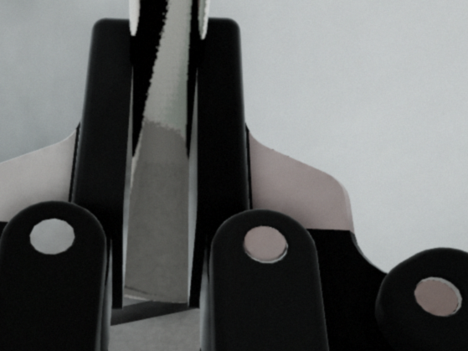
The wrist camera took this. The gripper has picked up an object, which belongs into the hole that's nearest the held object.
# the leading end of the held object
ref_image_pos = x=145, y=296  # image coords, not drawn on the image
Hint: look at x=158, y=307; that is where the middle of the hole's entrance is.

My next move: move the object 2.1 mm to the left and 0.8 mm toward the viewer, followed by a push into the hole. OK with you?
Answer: No. That move goes the wrong way. Tilt the object's back end 5° to the left and 19° away from the viewer, pivoting on its leading end. Roll it 17° anticlockwise, as seen from its back end. Move the object 2.1 mm to the right and 0.8 mm toward the viewer. Then push it straight in.
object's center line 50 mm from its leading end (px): x=150, y=149
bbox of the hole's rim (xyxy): [98, 289, 218, 326]
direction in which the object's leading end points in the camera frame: [-0.03, 0.60, 0.80]
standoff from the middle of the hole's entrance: 2.7 mm
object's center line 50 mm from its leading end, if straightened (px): x=108, y=82
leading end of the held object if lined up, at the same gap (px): x=157, y=297
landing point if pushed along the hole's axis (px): x=147, y=306
